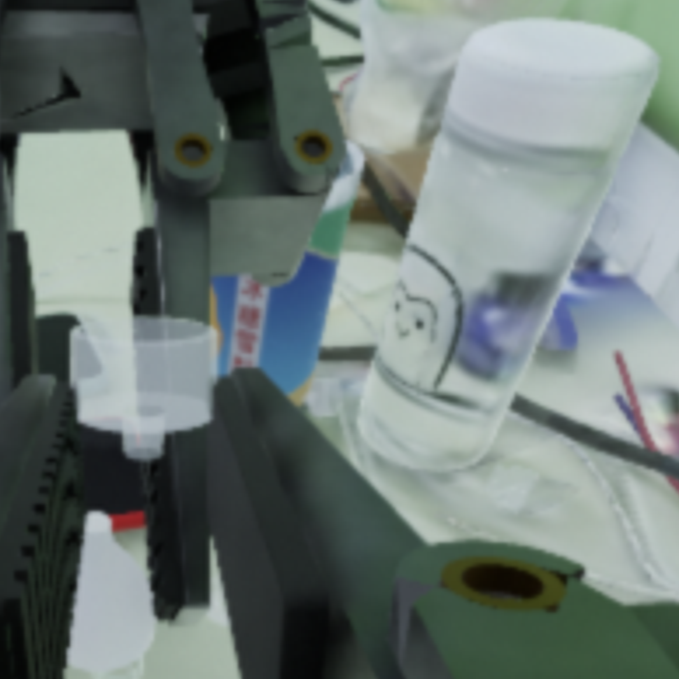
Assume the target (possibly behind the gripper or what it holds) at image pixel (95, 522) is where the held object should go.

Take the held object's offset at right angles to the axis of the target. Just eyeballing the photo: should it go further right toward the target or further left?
It should go further left.

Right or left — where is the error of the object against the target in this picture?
Right

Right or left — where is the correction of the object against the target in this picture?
Left

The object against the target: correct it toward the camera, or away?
toward the camera

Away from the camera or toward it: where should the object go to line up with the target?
Toward it

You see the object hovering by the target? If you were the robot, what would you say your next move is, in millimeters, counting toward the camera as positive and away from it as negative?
+1.3 mm

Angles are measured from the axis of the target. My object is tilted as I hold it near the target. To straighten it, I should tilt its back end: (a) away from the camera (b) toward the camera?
b

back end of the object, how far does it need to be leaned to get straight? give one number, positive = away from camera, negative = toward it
-21°
